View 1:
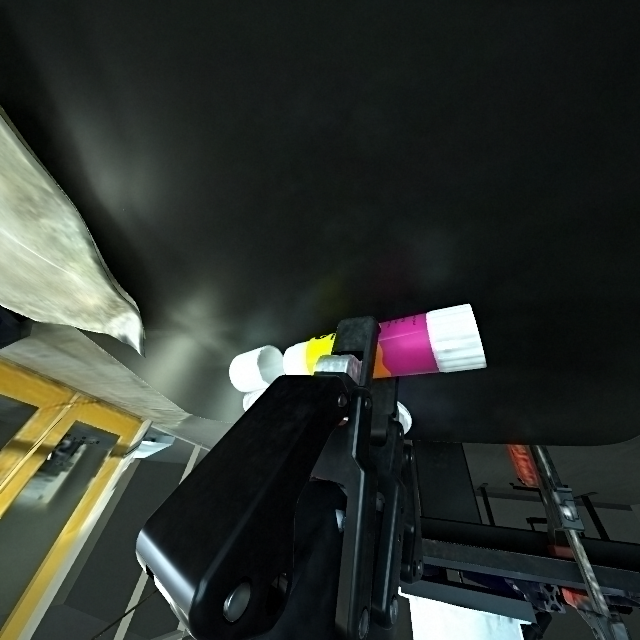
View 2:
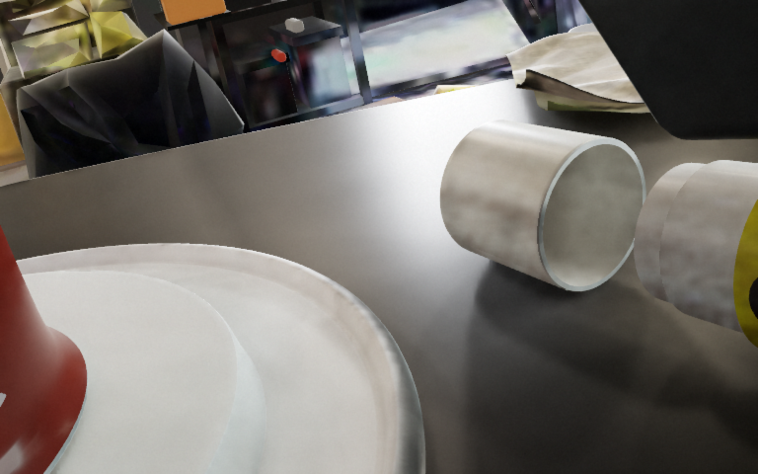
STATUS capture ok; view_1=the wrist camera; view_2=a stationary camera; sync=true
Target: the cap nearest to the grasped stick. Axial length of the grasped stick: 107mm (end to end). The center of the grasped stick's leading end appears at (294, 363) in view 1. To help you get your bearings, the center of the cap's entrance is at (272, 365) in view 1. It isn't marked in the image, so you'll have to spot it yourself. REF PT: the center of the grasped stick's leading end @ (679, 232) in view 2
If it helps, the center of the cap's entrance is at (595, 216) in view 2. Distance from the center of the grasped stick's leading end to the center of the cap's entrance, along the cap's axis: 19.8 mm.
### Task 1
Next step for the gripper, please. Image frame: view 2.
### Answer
Swing the grasped stick's tail end 3 degrees down in the image and 3 degrees away from the camera, pivoting on its leading end. Move the grasped stick 1 mm down in the image and 2 mm away from the camera. Then guide it straight in.

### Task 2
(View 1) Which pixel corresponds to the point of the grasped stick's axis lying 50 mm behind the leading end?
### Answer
(361, 353)

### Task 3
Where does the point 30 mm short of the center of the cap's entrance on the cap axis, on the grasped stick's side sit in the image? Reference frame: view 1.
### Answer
(305, 356)

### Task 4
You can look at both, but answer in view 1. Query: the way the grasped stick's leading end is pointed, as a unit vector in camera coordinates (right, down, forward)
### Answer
[-0.83, 0.22, 0.51]

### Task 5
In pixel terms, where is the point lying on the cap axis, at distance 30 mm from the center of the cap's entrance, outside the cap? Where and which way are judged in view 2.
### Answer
(738, 257)

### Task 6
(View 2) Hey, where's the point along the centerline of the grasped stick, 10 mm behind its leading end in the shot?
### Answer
(731, 243)

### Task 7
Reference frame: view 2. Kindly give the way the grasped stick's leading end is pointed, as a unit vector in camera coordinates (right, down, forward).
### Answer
[-0.53, -0.19, 0.83]

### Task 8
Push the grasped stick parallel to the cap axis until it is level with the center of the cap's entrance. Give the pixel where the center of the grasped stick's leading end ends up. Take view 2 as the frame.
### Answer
(589, 207)

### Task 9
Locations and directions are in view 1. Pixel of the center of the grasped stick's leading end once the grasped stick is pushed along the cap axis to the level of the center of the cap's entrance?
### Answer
(272, 369)
